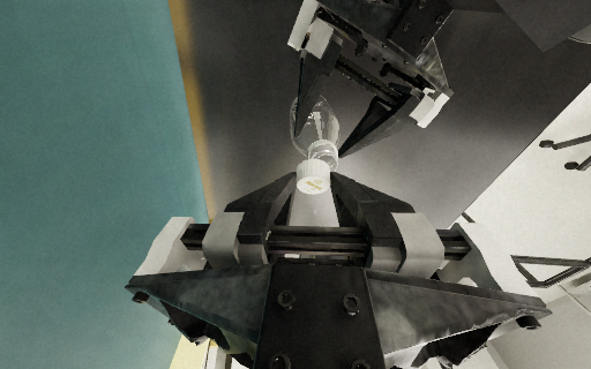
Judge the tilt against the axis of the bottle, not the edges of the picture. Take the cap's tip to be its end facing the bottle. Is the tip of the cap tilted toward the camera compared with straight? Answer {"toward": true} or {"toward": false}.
{"toward": true}

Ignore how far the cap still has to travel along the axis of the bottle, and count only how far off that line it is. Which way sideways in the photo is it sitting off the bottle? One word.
left

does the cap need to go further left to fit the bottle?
no

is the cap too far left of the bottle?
yes

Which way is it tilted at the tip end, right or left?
right

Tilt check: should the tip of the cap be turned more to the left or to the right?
left
